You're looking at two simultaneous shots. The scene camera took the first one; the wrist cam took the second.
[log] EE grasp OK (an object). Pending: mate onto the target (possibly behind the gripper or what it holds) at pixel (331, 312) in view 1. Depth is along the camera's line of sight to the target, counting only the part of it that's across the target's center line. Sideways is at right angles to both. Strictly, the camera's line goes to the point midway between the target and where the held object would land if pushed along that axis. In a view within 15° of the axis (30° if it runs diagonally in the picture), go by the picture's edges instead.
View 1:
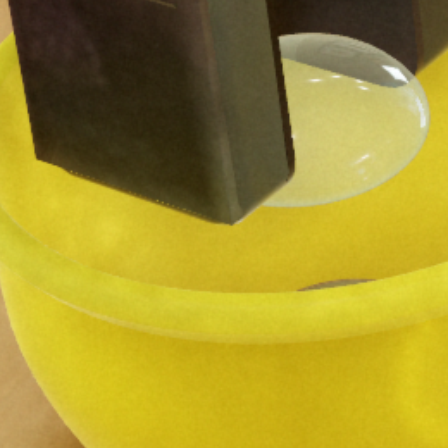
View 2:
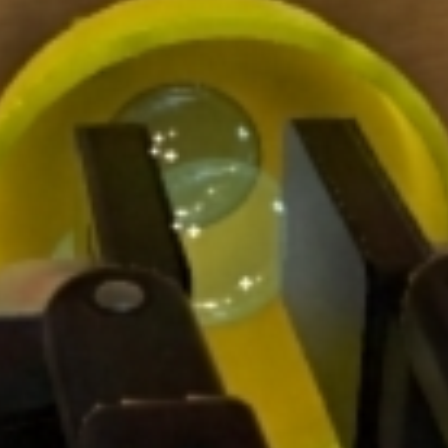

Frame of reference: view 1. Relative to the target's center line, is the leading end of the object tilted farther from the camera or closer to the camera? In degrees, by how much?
1 degree farther

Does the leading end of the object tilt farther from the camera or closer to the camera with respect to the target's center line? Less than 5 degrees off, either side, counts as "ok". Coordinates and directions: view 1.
ok
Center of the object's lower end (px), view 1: [304, 150]
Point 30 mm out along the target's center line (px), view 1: [280, 3]
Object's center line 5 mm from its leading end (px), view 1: [299, 98]
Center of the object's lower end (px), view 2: [206, 232]
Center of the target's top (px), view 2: [187, 177]
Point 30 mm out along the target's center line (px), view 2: [223, 291]
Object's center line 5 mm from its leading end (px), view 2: [213, 254]
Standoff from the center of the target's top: 16 mm
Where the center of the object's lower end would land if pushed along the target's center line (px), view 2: [188, 176]
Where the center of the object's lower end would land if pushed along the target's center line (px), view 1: [331, 311]
